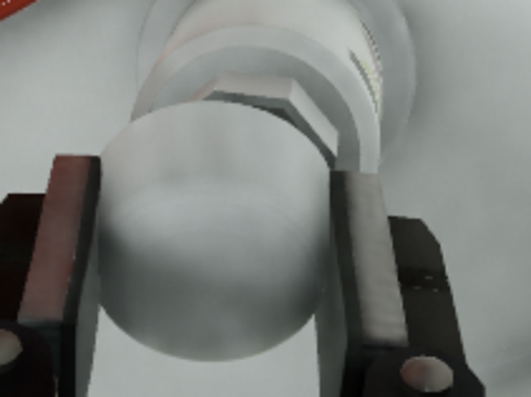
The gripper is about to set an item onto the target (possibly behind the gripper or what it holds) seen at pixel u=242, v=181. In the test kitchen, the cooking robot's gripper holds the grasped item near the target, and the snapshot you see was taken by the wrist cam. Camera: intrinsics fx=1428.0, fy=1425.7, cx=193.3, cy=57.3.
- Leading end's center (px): (211, 200)
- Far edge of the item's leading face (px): (177, 285)
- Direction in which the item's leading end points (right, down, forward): [0.04, -0.56, 0.83]
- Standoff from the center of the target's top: 10 mm
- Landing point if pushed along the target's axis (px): (219, 178)
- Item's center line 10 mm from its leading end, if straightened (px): (203, 225)
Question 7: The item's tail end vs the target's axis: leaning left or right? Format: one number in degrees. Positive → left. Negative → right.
-10
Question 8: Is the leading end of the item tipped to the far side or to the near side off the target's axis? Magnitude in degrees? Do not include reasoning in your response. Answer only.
20 deg to the near side
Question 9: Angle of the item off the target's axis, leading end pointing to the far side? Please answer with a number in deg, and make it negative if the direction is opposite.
-20
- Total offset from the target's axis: 3 mm
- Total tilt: 22 deg
